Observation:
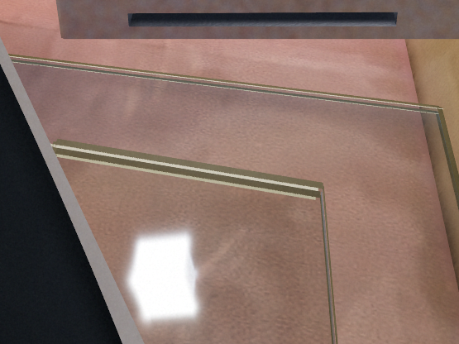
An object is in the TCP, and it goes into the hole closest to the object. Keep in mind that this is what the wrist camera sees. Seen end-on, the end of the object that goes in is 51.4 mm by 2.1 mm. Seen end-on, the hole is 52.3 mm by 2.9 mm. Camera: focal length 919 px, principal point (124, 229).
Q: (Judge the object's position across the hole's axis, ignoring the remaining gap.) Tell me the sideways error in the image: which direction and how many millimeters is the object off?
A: Left, 10 mm
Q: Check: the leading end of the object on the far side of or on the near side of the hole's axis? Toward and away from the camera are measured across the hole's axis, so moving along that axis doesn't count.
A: far side
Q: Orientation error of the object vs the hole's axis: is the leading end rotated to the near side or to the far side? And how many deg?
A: 0°
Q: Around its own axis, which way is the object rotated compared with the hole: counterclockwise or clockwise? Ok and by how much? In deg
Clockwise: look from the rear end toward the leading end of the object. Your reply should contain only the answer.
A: clockwise, 10°
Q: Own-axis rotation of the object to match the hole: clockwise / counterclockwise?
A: counterclockwise
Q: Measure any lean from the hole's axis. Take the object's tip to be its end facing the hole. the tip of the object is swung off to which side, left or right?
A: left
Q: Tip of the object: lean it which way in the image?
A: Right
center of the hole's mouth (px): (259, 19)
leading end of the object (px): (187, 162)
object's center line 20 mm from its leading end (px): (179, 232)
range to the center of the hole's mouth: 18.7 cm
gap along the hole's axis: 28 mm
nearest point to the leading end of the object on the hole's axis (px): (252, 95)
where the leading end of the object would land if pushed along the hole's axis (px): (200, 84)
